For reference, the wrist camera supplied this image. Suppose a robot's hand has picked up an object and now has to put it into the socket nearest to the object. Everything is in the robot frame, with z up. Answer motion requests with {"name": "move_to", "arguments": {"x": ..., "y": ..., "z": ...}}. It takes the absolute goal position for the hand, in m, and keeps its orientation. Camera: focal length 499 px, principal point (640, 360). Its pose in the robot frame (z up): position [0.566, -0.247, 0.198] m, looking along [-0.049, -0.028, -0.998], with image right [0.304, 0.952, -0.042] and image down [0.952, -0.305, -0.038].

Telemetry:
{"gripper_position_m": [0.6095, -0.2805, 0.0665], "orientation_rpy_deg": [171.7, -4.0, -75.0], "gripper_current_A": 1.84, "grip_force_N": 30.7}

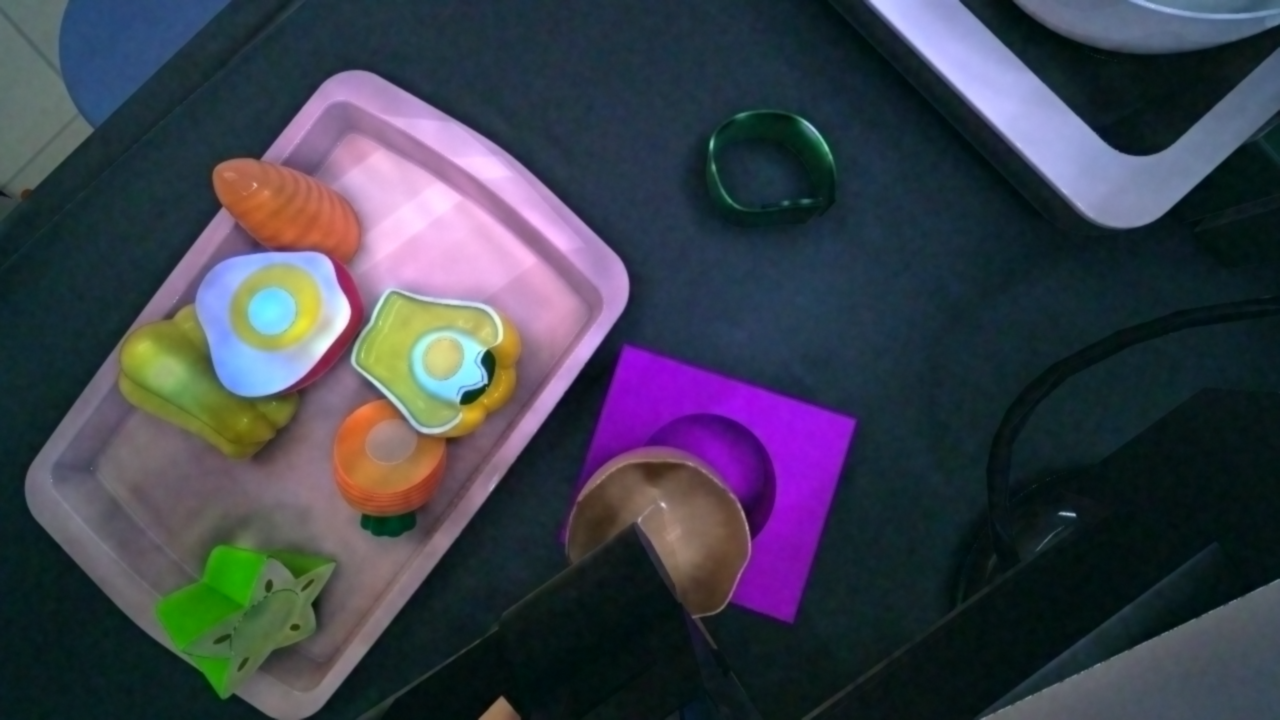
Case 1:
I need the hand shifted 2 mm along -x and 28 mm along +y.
{"name": "move_to", "arguments": {"x": 0.6075, "y": -0.2525, "z": 0.0665}}
